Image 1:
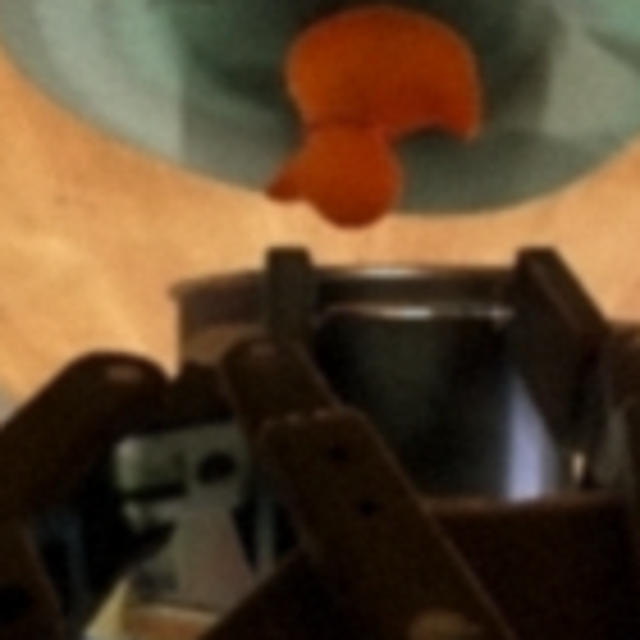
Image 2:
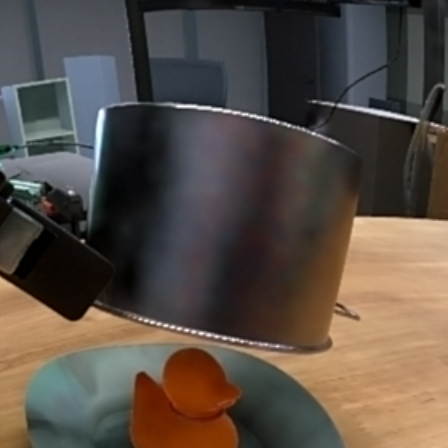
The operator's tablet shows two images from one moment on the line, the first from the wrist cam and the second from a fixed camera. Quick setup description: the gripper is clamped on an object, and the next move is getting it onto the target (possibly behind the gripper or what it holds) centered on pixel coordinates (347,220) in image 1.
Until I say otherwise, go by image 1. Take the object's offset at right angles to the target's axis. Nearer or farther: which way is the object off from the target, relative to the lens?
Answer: Farther

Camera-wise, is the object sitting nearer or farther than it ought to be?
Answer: farther

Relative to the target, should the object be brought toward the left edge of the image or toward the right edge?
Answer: It should be brought toward the left edge.

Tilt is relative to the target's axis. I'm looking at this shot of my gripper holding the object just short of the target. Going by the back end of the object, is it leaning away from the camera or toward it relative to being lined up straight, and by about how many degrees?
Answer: Away from the camera, 14°

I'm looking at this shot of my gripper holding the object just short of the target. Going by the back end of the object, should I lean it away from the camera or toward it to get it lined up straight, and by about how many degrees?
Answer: Toward the camera, 14°

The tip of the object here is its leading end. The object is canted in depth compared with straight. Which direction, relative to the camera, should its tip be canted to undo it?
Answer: Away from the camera

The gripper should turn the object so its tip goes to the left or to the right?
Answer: So the tip goes to the right.

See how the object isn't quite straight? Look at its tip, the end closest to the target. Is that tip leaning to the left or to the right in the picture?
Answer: Left

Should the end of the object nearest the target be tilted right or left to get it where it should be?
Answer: right
